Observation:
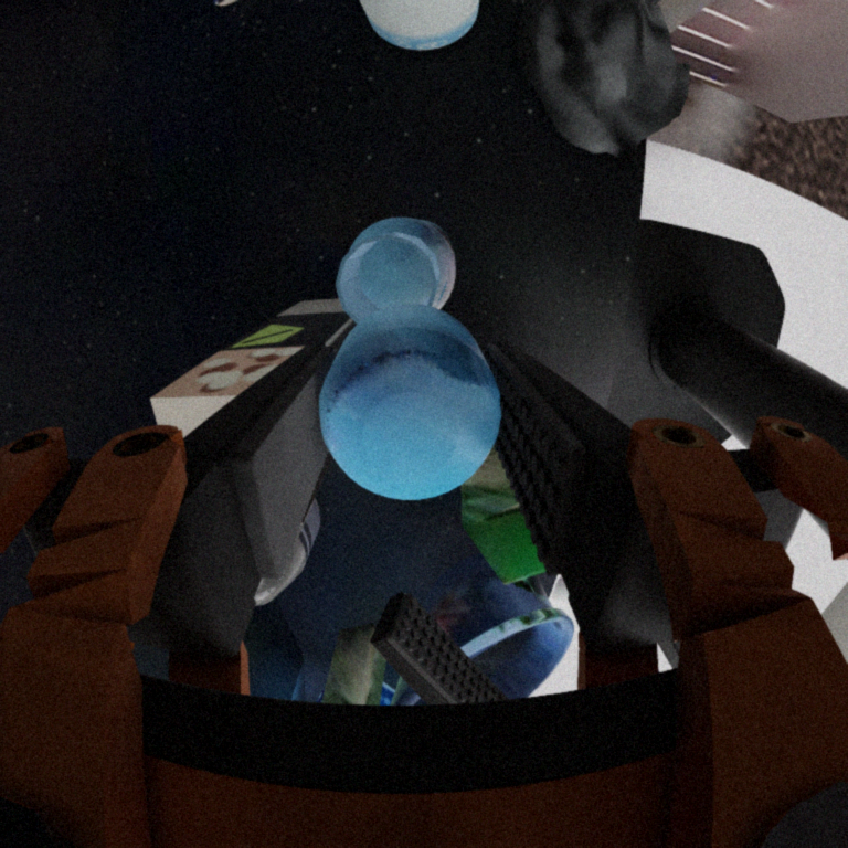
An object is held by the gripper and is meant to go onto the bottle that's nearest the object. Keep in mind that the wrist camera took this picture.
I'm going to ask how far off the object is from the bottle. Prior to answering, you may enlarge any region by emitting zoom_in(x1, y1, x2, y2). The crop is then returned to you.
zoom_in(180, 130, 560, 510)
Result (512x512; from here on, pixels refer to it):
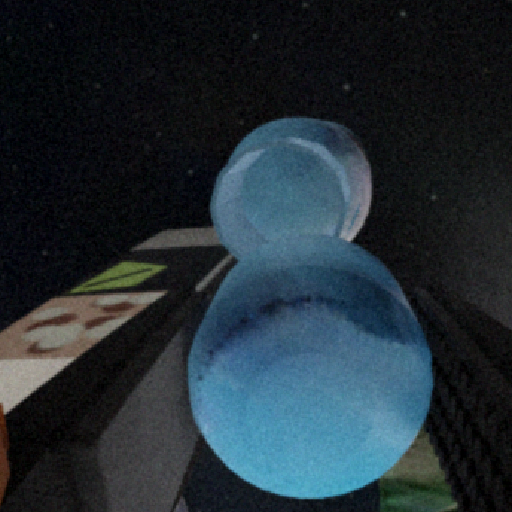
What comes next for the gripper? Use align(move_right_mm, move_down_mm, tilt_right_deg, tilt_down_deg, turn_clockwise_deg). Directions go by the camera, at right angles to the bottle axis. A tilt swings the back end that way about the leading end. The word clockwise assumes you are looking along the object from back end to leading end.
align(-10.6, -19.3, -5, 0, 0)
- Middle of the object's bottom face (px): (309, 333)
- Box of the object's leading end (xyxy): [209, 233, 409, 421]
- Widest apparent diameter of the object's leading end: 200 px
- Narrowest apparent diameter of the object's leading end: 187 px
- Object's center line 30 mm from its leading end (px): (310, 405)
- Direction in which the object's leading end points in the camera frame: [-0.03, -0.44, 0.90]
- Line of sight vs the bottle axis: 12 degrees
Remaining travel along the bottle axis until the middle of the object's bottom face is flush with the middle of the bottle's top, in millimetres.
Hard to tell when looking along the axis: probably 25 to 39 mm. A side view would settle it.
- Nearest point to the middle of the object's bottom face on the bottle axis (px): (250, 234)
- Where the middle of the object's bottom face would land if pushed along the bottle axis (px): (322, 287)
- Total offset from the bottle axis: 22.0 mm
